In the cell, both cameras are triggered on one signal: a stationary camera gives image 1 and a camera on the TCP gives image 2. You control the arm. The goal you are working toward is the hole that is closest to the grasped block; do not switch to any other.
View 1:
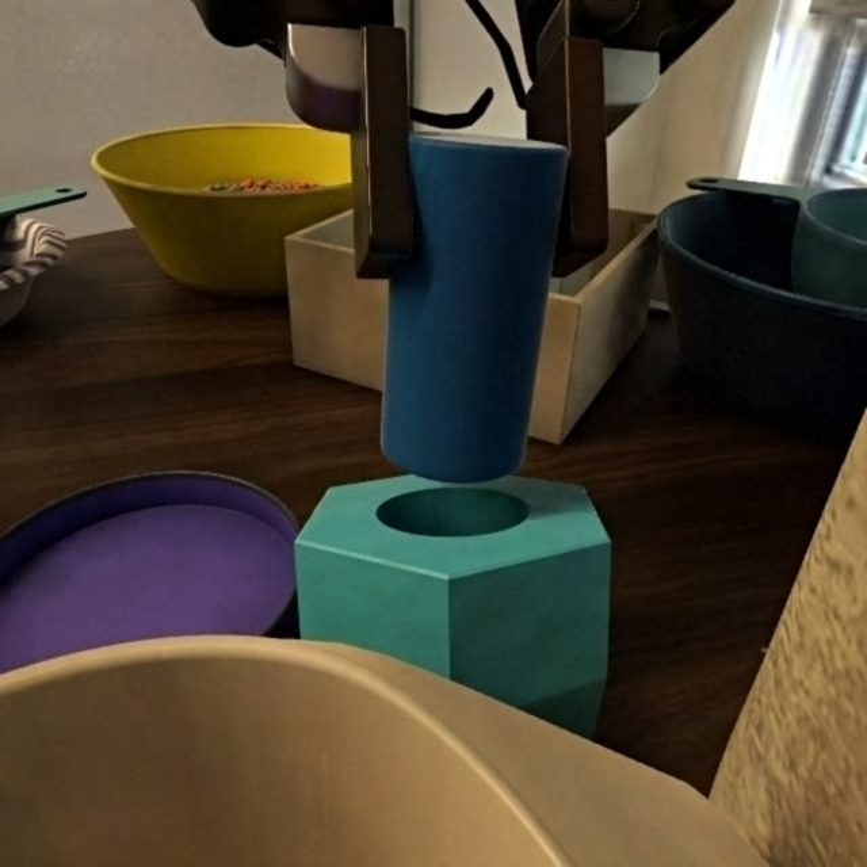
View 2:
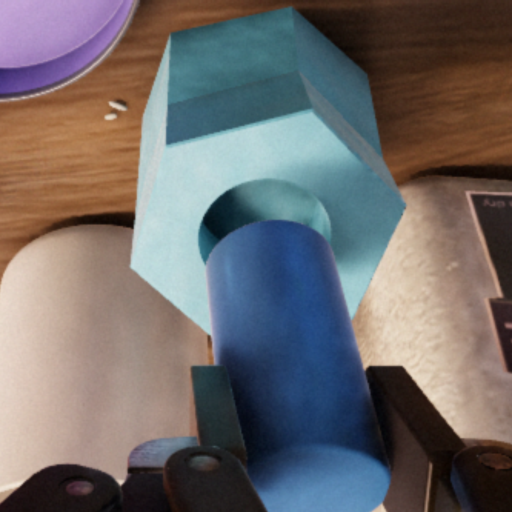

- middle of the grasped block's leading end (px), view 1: (452, 450)
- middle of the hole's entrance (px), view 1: (452, 509)
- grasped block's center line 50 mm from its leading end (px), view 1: (477, 196)
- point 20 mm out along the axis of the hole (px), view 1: (451, 415)
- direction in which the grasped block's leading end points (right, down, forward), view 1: [-0.08, 0.90, 0.42]
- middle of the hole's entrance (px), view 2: (263, 238)
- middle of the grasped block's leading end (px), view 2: (268, 266)
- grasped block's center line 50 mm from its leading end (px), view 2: (301, 449)
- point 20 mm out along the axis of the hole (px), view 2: (271, 281)
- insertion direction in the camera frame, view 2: [0.07, -0.52, 0.85]
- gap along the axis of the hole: 13 mm
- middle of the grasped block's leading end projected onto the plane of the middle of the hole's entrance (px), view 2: (264, 239)
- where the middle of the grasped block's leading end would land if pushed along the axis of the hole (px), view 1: (453, 510)
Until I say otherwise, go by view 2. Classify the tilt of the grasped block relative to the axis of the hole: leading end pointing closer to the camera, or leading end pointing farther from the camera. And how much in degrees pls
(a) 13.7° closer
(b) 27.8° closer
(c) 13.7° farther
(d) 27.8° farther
a
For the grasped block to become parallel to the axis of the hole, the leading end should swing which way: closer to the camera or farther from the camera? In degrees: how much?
farther, 13.7°
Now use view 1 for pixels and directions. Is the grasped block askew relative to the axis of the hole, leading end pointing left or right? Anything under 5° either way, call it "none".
left
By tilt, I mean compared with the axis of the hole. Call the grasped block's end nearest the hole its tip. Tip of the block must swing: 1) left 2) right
2
